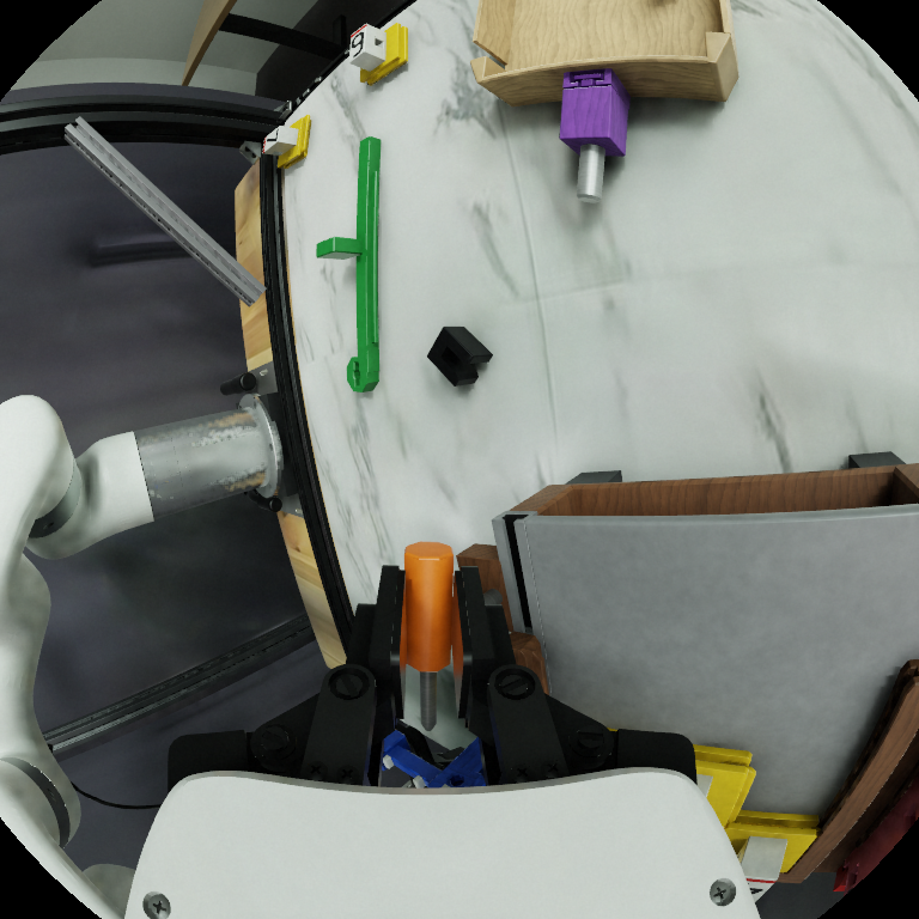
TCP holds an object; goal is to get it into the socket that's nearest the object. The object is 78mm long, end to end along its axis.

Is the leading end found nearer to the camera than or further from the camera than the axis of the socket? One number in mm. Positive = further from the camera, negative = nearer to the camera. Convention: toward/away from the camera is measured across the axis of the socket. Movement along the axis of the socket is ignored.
-0.9
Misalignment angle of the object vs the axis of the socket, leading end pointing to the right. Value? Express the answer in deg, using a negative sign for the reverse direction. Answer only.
-13
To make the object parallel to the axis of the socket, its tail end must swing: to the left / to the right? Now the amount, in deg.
left, 13°
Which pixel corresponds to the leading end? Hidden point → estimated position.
(428, 729)
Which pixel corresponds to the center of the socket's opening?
(456, 779)
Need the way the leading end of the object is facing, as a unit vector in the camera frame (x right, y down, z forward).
[-0.03, 0.99, 0.13]
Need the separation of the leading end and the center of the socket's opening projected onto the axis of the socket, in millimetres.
39.0 mm
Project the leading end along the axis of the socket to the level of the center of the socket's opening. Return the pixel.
(450, 782)
